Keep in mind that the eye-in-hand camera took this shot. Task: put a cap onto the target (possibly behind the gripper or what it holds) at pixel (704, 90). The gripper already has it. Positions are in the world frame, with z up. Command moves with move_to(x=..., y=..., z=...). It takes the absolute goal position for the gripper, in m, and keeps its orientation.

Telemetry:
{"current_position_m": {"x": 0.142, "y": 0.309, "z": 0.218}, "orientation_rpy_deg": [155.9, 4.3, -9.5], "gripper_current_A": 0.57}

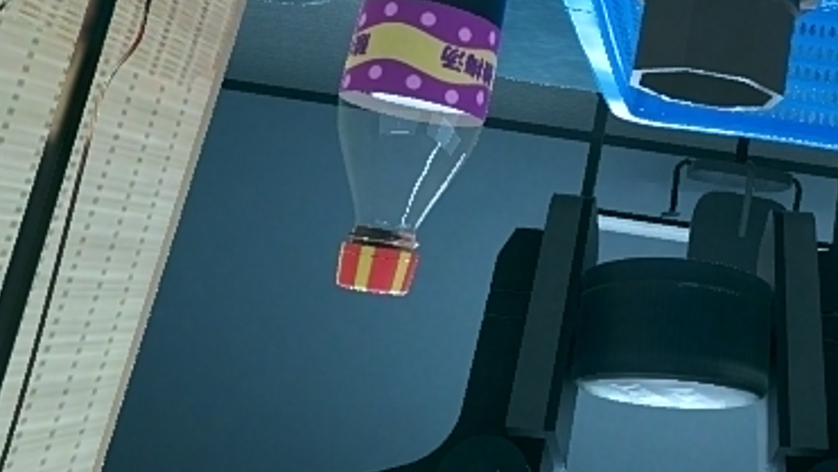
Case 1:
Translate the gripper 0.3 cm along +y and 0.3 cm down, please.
move_to(x=0.142, y=0.312, z=0.215)
